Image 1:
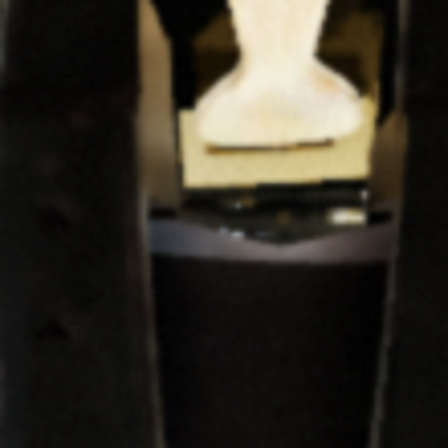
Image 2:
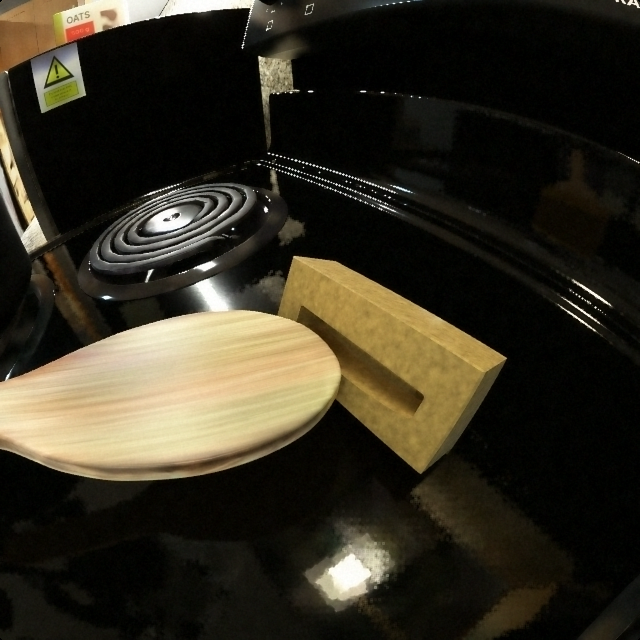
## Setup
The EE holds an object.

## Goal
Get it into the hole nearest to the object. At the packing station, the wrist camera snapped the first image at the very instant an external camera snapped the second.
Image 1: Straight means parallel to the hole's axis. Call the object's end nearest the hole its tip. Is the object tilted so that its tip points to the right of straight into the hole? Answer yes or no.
no
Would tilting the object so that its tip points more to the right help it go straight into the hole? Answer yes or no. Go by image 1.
yes
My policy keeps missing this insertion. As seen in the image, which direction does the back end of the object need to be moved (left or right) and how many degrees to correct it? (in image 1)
Left, 12 degrees
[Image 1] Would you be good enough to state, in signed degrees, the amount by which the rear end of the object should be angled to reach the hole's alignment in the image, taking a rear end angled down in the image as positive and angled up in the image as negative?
+15°
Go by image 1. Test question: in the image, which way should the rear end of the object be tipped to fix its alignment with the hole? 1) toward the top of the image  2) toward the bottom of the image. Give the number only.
2
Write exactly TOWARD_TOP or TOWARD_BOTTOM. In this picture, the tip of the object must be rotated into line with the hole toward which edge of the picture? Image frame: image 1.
TOWARD_TOP
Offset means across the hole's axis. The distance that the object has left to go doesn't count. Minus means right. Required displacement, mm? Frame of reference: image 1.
5.4 mm
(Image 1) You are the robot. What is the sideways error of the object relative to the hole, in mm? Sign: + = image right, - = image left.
+5.4 mm
